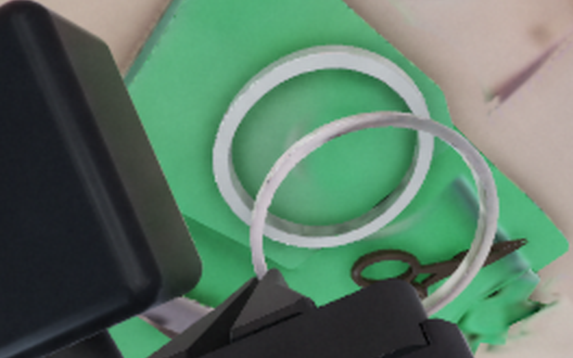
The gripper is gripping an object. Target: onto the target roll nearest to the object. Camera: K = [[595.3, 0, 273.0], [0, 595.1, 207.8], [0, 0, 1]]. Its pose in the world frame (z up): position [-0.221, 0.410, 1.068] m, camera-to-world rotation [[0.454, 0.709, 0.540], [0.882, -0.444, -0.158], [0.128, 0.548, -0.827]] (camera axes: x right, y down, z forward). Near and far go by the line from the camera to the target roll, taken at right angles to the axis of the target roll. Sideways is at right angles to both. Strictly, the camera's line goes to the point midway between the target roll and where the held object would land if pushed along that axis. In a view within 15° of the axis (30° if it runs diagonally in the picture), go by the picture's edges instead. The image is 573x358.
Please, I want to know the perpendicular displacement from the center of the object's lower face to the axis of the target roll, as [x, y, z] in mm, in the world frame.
[-9.9, -4.1, 0.0]

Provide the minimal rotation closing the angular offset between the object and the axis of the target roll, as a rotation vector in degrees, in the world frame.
[0, 10, 0]

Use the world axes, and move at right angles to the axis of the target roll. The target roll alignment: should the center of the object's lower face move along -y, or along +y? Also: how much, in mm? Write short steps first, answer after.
Move right ≈ -4.8 mm, along [0.07, 1.00, 0.00]
Move farther from the camera ≈ -9.6 mm, along [1.00, -0.07, 0.00]
y: -4.8 × 1.0 + -9.6 × -0.07 = -4.1 mm
=> -y, 4.1 mm

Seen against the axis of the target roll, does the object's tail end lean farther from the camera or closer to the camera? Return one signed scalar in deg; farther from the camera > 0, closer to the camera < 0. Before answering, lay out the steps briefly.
If it were straight, the object would be seen about 39° from end-on
It's seen about 30° from end-on
Its tail end leans 39 - 30 = 9° closer to the camera, so its leading end points farther from the camera
=> -9

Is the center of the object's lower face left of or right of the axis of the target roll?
right

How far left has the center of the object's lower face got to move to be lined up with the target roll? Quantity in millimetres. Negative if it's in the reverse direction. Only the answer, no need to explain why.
4.8

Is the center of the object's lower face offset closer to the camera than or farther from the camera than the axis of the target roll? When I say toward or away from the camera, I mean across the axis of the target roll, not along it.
farther

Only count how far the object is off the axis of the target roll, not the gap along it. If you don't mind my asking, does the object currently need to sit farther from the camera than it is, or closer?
closer

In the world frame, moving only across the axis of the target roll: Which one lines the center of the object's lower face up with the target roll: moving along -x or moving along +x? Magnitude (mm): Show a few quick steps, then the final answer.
Move right ≈ -4.8 mm, along [0.07, 1.00, 0.00]
Move farther from the camera ≈ -9.6 mm, along [1.00, -0.07, 0.00]
x: -4.8 × 0.07 + -9.6 × 1.0 = -9.9 mm
=> -x, 9.9 mm

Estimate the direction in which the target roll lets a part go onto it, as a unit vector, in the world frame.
[0.00, 0.00, -1.00]

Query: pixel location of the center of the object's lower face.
(370, 231)

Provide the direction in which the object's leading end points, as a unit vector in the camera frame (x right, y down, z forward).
[-0.05, -0.42, 0.90]

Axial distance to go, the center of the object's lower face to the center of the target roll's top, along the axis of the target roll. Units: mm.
39.0 mm

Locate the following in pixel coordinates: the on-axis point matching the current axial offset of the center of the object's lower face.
(348, 216)

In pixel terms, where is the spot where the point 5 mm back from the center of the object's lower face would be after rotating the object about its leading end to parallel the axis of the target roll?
(374, 240)
